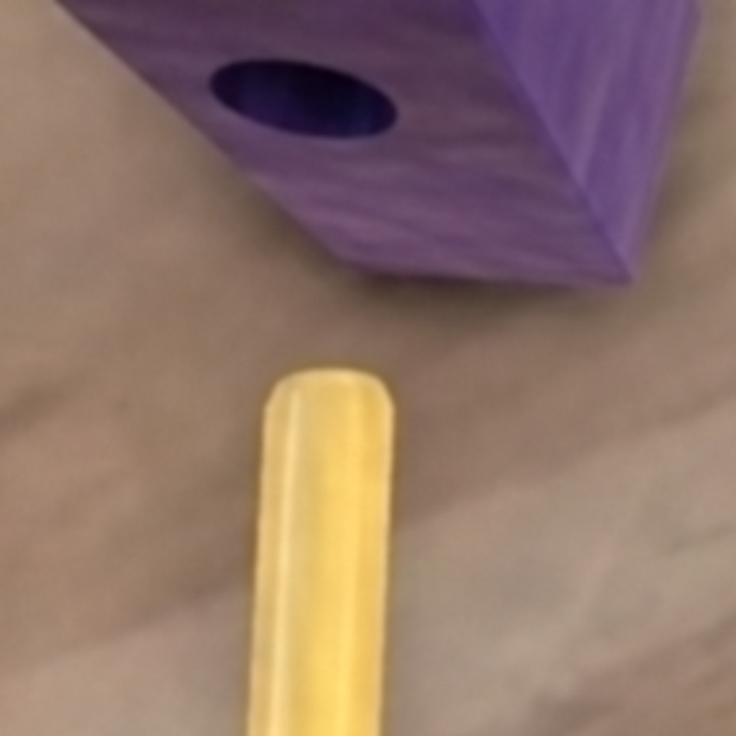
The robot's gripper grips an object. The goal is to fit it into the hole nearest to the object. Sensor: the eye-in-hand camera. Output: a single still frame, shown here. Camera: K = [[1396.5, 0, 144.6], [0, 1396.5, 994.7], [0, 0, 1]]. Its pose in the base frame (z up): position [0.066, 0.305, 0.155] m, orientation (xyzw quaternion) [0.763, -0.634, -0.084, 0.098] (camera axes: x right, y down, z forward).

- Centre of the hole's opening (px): (303, 101)
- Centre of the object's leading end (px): (330, 388)
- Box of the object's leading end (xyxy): [267, 366, 393, 409]
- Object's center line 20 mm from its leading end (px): (316, 670)
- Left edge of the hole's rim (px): (207, 83)
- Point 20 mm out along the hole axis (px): (246, 396)
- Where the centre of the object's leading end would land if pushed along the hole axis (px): (390, 93)
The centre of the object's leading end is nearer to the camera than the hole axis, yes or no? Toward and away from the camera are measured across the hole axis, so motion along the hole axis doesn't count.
Yes
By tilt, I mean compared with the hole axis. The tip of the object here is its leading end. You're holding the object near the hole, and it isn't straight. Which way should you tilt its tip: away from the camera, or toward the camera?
toward
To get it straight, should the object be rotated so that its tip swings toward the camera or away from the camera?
Toward the camera
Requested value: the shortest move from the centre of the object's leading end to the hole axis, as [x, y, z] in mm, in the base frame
[0.0, 5.6, -4.6]
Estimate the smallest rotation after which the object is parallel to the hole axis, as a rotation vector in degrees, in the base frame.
[0, -10, -8]
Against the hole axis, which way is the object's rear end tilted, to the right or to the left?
Right
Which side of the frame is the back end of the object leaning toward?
Right
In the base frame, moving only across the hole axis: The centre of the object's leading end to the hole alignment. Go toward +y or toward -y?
+y
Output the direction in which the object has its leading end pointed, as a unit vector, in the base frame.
[0.98, 0.14, -0.17]
